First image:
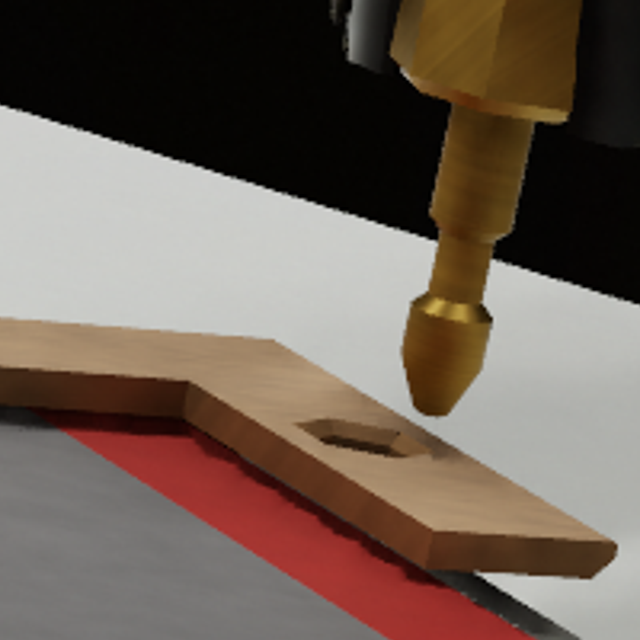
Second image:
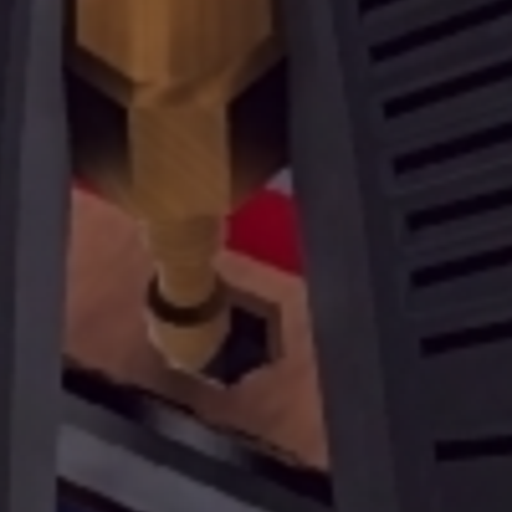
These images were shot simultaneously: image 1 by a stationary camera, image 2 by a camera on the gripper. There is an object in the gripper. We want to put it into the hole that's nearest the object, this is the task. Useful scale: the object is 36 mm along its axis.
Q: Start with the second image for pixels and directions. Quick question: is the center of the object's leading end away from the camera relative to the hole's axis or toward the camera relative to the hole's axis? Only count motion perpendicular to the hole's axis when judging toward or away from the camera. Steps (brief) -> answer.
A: The second image: leading end at [190, 359], hole at [224, 333]
The first image: leading end at [430, 413], hole at [363, 438]
Let g be the gap along the axis, d the offset away from the second image's camera, and s the offset to the right in the second image
s ≈ -2.6 mm
In the second image it looks -1.9 mm out along the axis: 0.61 g + 0.79 d + 0.01 s = -1.9
In the first image it looks 2.7 mm out along the axis: 0.98 g - 0.18 d + 0.11 s = 2.7
Solving: g = 2.3 mm, d = -4.1 mm
Final answer: toward
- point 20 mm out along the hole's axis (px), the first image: [418, 167]
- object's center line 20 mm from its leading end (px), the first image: [487, 144]
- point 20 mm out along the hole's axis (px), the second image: [221, 157]
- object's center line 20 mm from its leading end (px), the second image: [181, 179]
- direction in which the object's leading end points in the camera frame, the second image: [0.03, 0.78, 0.63]
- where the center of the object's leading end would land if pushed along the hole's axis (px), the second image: [191, 378]
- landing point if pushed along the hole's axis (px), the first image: [423, 443]
